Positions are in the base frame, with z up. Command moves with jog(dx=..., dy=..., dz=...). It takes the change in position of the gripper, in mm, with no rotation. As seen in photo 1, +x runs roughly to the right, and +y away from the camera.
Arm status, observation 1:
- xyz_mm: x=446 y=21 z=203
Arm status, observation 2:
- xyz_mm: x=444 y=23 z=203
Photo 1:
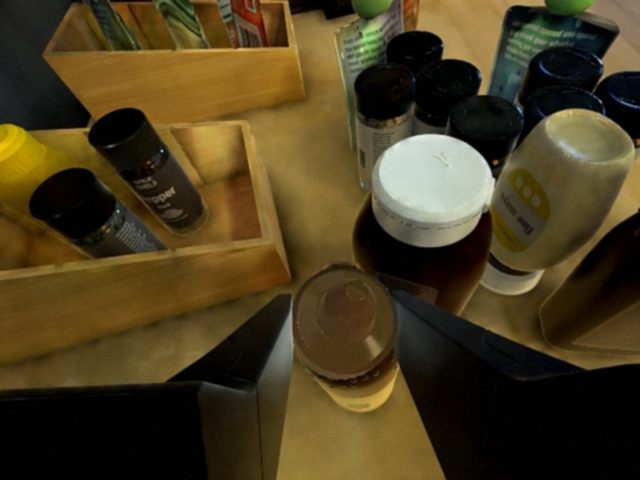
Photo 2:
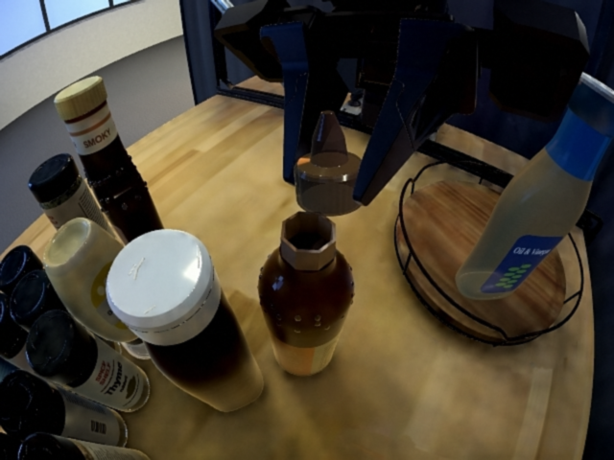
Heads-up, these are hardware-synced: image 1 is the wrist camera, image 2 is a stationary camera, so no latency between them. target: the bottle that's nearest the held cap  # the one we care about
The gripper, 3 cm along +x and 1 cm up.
jog(dx=30, dy=0, dz=10)
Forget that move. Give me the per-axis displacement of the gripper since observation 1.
x=-2 y=2 z=0
